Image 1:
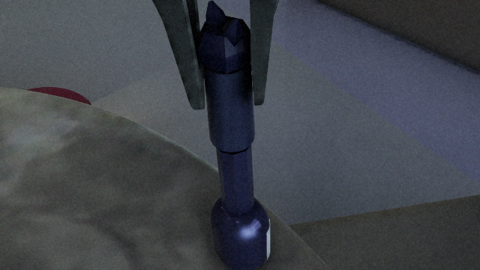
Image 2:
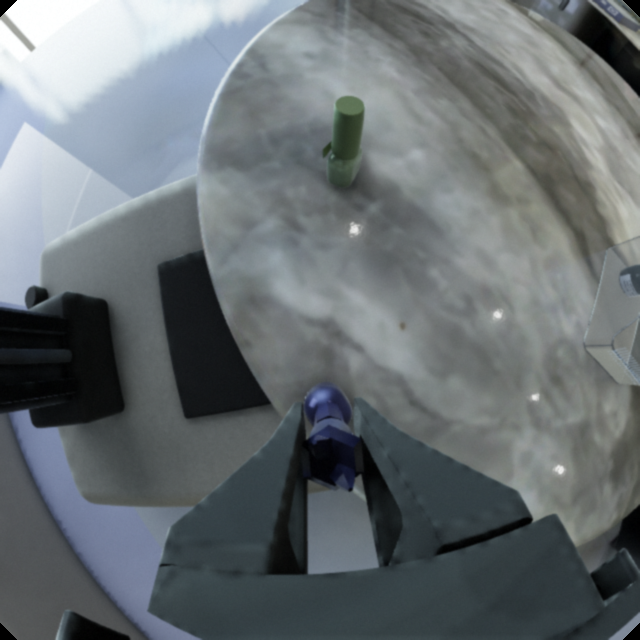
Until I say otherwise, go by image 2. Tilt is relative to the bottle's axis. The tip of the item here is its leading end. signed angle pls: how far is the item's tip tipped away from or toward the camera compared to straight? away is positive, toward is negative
+10°
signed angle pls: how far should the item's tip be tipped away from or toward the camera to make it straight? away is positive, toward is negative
-10°
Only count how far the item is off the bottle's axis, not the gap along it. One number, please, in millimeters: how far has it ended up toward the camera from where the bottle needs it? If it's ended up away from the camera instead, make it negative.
-3.3 mm
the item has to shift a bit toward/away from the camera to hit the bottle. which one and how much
toward, 3.3 mm
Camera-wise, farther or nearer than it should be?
Farther
